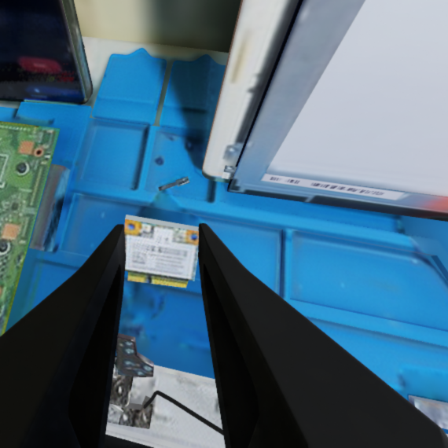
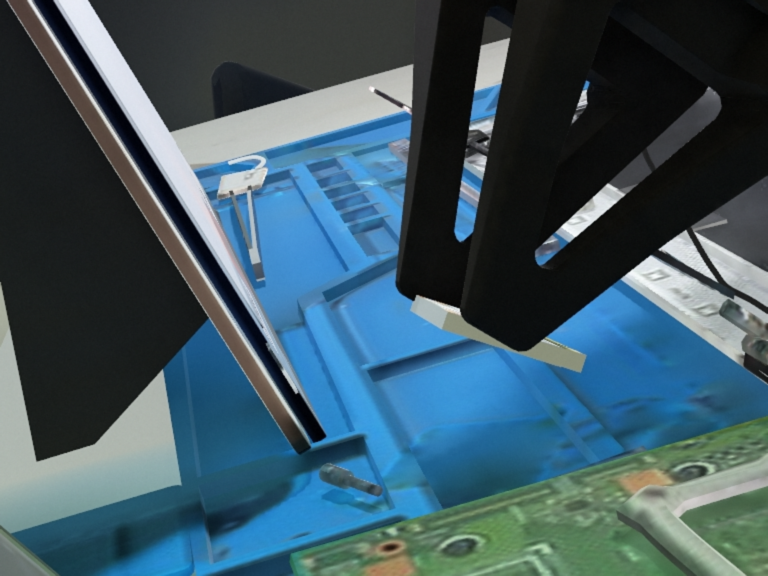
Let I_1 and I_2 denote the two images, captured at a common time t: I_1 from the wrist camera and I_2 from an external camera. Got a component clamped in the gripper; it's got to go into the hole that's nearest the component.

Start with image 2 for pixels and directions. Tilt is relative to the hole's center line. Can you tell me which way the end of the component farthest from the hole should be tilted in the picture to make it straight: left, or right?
Left

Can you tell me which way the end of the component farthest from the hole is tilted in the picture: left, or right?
Right

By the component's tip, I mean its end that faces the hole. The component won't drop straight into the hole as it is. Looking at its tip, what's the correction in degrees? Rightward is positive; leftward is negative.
+32°

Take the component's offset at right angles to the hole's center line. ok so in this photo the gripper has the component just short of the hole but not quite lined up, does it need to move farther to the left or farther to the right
farther to the left

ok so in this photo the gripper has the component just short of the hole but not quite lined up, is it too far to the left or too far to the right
too far to the right

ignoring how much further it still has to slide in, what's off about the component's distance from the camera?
it's too close

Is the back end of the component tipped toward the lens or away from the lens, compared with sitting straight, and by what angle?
Away from the lens, 17°

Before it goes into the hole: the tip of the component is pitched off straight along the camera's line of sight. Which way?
Toward the lens
